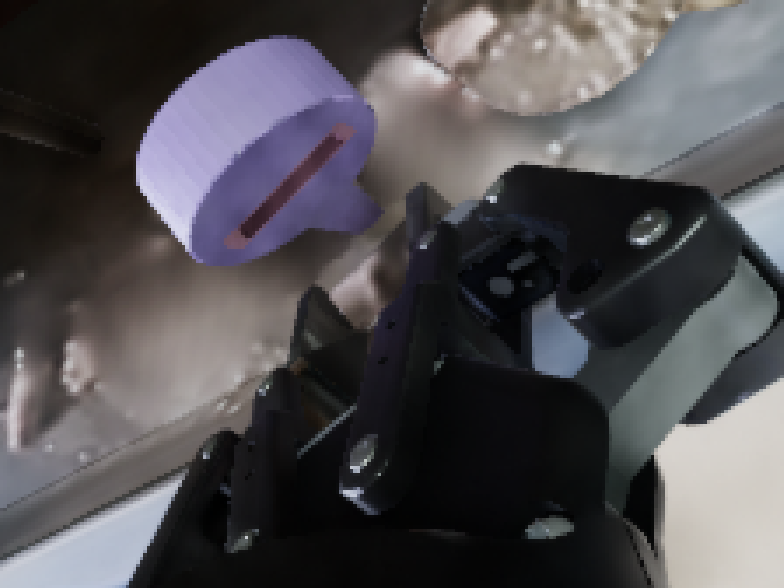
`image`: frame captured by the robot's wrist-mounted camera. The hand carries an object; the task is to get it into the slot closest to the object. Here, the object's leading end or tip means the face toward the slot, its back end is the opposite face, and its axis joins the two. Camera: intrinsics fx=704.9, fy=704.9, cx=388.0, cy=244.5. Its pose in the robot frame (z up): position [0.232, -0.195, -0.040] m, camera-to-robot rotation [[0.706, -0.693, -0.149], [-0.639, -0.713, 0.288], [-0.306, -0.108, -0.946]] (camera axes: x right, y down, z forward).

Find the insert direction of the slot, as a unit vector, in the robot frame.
[0.00, 1.00, 0.00]
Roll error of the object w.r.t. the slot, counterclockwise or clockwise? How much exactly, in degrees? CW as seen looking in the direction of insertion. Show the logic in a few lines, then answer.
Across its leading end, its midline runs from (332, 295) to (423, 204)
Matched to the slot, that would run from (327, 295) to (426, 206)
So it's rolled about 9° counterclockwise
Final answer: counterclockwise, 9°
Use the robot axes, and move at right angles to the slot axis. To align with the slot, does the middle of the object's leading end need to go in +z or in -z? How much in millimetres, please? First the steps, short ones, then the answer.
Move right ≈ -6.5 mm, along [0.98, 0.00, -0.19]
Move away from the camera ≈ -15.0 mm, along [-0.19, 0.00, -0.98]
z: -6.5 × -0.19 + -15.0 × -0.98 = 15.9 mm
Final answer: +z, 15.9 mm
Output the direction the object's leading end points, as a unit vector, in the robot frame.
[0.04, 1.00, 0.01]
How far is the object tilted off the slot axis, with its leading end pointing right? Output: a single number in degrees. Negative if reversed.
+2
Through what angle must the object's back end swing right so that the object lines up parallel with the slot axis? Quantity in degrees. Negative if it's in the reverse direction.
+2
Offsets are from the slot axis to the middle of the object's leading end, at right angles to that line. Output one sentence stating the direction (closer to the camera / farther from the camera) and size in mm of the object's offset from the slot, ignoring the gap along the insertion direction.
The object is 15.0 mm farther from the camera.
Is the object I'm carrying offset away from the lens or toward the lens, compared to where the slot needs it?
It's offset away from the lens.
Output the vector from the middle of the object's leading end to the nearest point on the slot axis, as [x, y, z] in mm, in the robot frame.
[-3.5, 0.0, 15.9]
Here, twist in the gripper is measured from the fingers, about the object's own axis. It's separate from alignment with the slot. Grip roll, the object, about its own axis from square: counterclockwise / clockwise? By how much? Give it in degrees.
counterclockwise, 1°
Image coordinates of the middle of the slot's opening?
(289, 187)
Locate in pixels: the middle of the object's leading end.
(376, 251)
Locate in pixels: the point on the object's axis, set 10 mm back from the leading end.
(398, 278)
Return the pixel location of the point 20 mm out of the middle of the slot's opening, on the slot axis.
(334, 240)
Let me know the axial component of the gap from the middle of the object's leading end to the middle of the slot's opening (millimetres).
25.3 mm
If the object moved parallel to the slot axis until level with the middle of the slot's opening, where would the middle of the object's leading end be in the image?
(321, 189)
